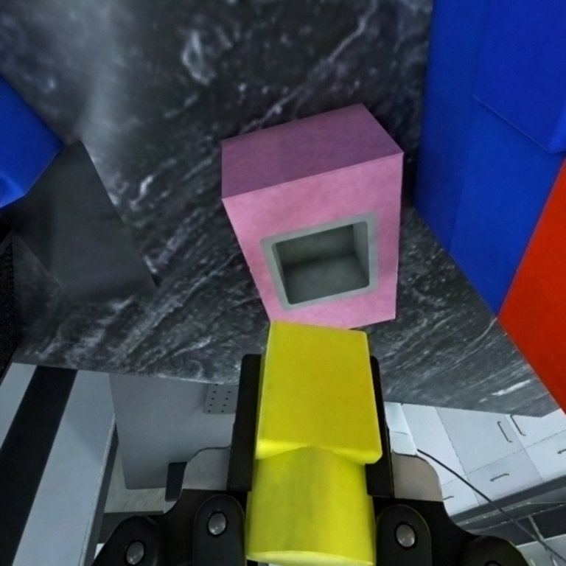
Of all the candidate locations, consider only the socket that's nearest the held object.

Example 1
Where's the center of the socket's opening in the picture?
(324, 267)

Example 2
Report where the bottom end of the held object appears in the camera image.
(311, 352)

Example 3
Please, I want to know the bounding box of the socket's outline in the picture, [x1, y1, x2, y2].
[270, 220, 369, 305]

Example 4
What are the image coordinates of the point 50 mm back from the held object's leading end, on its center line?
(309, 520)

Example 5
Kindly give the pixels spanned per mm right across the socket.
2.5

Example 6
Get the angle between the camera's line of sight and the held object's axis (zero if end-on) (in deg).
57°

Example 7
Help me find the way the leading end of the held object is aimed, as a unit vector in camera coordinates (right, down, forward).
[0.07, -0.71, 0.70]

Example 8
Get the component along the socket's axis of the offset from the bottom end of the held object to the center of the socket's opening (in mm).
30.0 mm

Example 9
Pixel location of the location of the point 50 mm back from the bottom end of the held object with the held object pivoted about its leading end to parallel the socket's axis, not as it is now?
(346, 519)

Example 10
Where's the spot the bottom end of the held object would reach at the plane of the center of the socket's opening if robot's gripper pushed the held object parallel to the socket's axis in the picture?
(298, 291)

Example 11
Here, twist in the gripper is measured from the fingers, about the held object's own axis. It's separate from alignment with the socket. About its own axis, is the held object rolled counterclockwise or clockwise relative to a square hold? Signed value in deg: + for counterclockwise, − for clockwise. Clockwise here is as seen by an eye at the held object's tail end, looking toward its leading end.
-9

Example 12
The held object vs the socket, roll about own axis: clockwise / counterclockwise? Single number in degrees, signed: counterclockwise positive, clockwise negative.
-19

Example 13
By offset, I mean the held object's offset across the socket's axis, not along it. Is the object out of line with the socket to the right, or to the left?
left

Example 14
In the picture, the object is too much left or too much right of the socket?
Too much left

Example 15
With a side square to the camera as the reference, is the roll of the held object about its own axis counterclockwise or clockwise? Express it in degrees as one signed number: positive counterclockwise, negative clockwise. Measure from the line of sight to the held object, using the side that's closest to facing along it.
-10

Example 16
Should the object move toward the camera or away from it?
toward

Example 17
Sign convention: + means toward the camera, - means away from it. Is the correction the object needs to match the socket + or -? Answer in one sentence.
The correction is +.

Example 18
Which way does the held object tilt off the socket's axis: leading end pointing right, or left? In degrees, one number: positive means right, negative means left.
+11

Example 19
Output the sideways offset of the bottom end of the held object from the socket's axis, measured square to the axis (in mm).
16.1 mm
